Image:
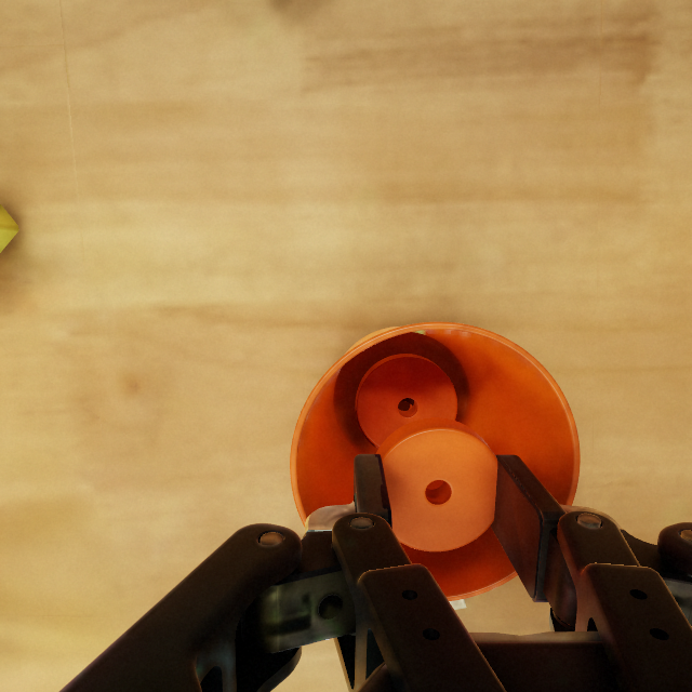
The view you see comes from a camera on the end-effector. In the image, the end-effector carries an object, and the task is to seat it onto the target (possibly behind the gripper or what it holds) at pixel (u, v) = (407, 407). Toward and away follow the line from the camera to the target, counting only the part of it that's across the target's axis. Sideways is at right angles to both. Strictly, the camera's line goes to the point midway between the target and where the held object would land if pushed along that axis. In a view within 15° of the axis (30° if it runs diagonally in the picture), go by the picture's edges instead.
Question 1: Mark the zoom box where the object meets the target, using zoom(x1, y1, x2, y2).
zoom(310, 290, 590, 570)
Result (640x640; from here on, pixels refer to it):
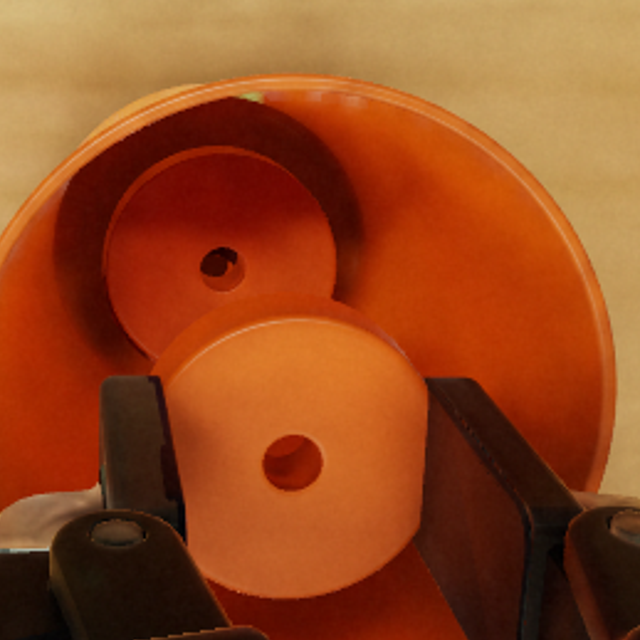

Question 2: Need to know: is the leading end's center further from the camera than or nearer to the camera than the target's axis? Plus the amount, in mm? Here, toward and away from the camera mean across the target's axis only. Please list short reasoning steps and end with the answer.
Leading end at [278, 427], target at [222, 268]
Gap along the axis ≈ 43.4 mm
Pushed straight on, it lands at [234, 330]
Its miss has a component of 60.9 px further from the camera
Scale that way ≈ 6.07 px/mm
Offset = 60.9 / 6.07 = 10.0 mm
Answer: 10.0 mm further
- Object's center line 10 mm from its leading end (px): [293, 462]
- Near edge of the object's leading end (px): [219, 303]
